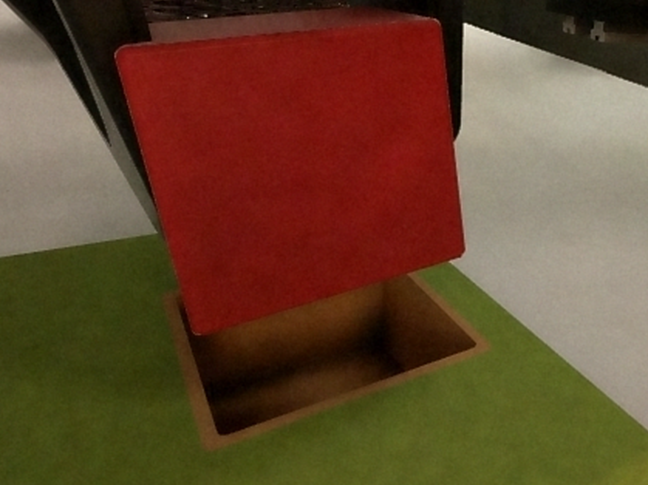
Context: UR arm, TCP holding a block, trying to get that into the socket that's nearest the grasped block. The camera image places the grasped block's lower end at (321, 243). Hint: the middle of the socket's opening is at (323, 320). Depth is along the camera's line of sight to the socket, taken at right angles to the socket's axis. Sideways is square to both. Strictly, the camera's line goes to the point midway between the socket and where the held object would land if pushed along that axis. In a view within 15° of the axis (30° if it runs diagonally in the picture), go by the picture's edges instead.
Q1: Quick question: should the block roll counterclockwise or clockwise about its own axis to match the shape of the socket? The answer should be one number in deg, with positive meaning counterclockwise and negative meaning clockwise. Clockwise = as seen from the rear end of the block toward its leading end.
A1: 8
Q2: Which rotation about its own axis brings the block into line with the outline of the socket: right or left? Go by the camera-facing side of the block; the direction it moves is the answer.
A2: right
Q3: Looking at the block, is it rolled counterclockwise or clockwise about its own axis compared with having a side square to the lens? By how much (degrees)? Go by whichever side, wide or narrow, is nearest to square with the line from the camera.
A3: counterclockwise, 5 deg
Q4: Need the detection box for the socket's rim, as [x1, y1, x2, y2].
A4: [174, 251, 479, 438]
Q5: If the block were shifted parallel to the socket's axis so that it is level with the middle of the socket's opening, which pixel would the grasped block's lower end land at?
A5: (321, 319)
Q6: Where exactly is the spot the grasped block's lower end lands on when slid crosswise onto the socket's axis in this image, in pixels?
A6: (323, 244)
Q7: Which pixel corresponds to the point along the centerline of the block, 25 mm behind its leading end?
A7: (287, 51)
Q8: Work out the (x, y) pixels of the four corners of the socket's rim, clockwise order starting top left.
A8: (174, 295), (383, 251), (479, 345), (218, 438)
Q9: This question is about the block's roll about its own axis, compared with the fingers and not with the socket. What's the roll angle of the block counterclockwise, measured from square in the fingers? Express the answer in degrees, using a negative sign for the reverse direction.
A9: -8
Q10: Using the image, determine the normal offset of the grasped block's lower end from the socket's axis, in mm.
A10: 0.3 mm
